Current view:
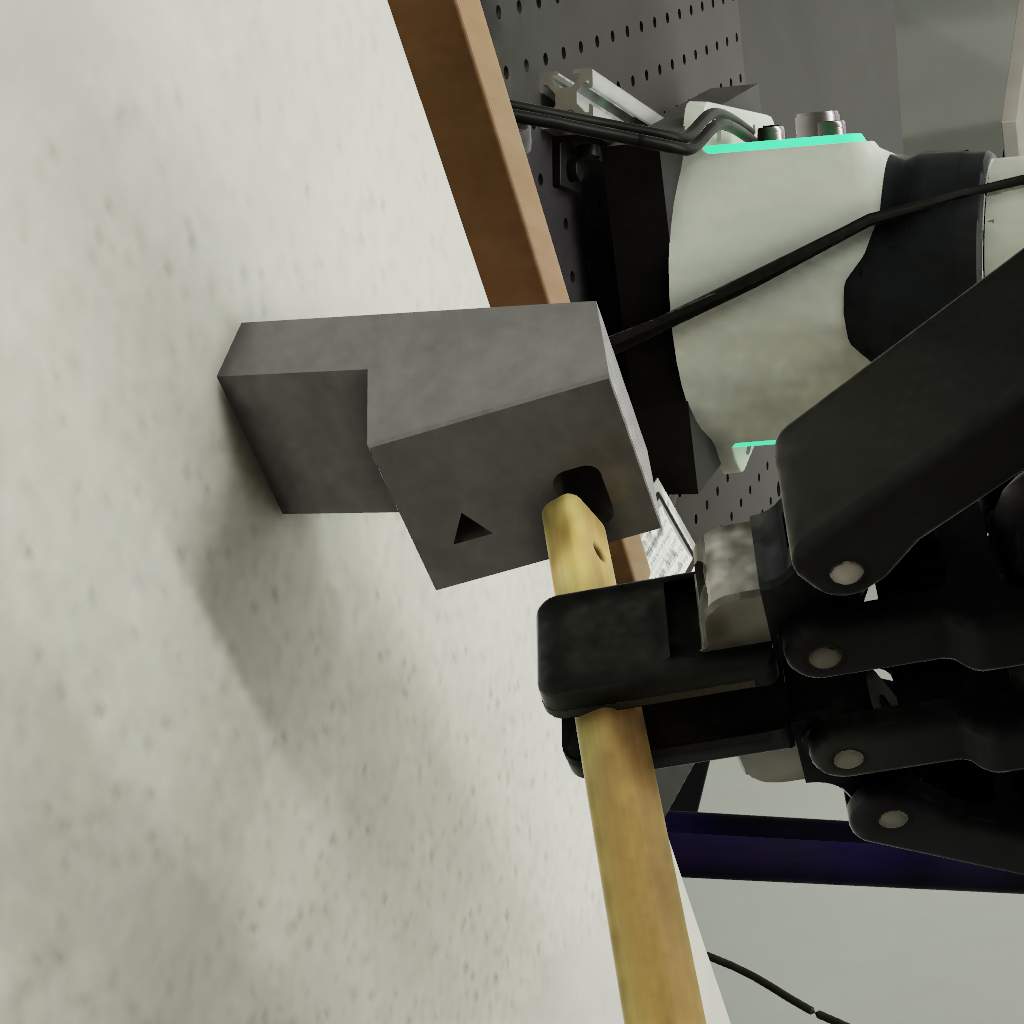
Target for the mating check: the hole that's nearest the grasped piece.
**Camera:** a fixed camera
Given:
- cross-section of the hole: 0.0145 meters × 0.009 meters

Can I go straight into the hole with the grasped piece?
No. Tilt the grasped piece's back end 3° toward the viewer, pivoting on its leading end. Turn it 16° clockwise, as seen from its back end. Move the grasped piece 2.5 mm to the right and 1.7 mm toward the viewer. Then slide it straight in.
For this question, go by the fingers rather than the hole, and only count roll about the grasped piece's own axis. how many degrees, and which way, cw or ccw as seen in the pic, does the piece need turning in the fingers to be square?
19° cw
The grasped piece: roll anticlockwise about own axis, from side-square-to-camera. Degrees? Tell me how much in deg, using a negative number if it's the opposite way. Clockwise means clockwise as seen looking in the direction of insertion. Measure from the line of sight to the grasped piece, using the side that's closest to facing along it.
24
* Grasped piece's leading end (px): [572, 513]
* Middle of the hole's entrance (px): [583, 498]
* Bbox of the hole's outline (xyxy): [553, 465, 613, 529]
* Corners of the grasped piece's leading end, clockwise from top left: [537, 503], [571, 484], [606, 523], [572, 541]
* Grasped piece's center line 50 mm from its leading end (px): [609, 720]
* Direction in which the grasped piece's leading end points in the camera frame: [-0.10, -0.67, 0.74]
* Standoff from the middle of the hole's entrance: 1.9 mm
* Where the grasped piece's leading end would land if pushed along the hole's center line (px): [571, 507]
